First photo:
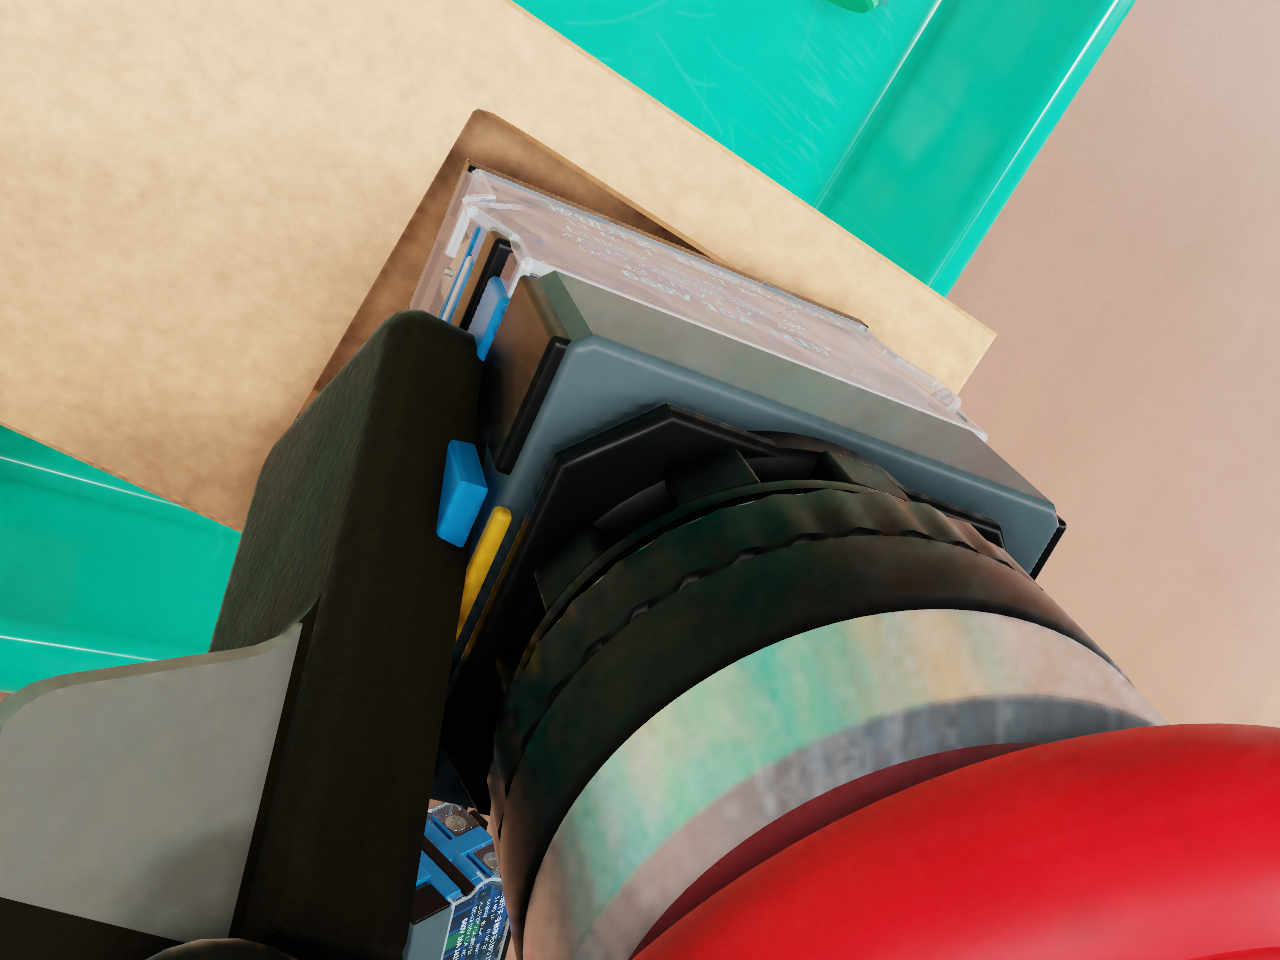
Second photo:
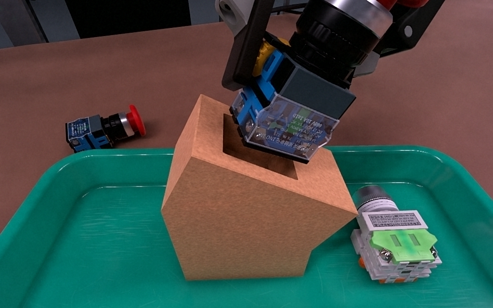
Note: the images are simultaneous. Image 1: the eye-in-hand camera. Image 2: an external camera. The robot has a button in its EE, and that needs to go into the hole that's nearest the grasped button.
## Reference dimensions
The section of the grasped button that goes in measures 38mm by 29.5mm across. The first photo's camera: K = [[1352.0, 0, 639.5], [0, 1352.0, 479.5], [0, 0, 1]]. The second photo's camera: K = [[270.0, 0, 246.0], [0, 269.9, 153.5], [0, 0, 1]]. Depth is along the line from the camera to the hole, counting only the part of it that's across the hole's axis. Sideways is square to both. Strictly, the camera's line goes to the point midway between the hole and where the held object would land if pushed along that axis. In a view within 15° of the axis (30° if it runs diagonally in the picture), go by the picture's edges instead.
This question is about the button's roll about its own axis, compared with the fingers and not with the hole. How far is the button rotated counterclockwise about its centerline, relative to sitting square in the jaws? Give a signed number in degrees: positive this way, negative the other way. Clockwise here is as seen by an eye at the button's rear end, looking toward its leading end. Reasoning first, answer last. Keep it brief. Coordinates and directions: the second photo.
Across its leading end, its midline runs from (235, 126) to (294, 145)
Square in the fingers, that would run from (234, 123) to (296, 148)
So it's rolled about 8° counterclockwise
=> +8
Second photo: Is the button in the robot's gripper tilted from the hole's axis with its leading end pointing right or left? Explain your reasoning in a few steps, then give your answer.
Leading end at (267, 136)
50 mm back along its center line: (334, 35)
If it were straight, that would be at (339, 39)
The difference has a component of 6.8 px left
At about 2.68 px/mm, that's 6.8 / 2.68 = 2.5 mm
Its rear end leans asin(2.5 / 50) = 3° that way, so its leading end points right
=> right
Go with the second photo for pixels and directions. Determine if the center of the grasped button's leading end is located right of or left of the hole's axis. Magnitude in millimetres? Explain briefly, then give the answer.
Leading end at (267, 136), hole at (259, 145)
Gap along the axis ≈ 6.2 mm
Pushed straight in, it lands at (260, 145)
Its miss has a component of 0.6 px right
Scale that way ≈ 2.08 px/mm
Offset = 0.6 / 2.08 = 0.3 mm
=> right, 0.3 mm
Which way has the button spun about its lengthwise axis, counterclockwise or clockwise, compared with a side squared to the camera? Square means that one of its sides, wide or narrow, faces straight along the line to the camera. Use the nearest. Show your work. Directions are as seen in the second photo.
Across its leading end, its midline runs from (235, 126) to (294, 145)
Square to the camera, that would run from (236, 116) to (297, 157)
So it's rolled about 35° counterclockwise
=> counterclockwise
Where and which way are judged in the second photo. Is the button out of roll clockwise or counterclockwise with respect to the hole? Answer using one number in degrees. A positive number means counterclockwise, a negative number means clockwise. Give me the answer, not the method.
+10
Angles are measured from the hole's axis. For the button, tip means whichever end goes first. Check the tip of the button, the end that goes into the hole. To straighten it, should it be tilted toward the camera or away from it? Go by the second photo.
Away from it
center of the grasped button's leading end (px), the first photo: (599, 405)
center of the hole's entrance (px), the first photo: (583, 387)
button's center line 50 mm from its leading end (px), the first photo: (807, 801)
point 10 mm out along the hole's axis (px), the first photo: (615, 422)
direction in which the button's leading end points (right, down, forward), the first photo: [-0.22, -0.43, 0.88]
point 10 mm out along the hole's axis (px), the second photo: (270, 130)
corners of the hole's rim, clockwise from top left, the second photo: (223, 112), (287, 140), (298, 180), (222, 152)
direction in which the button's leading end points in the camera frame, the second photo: [-0.47, 0.74, 0.47]
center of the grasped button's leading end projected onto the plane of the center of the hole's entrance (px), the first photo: (580, 385)
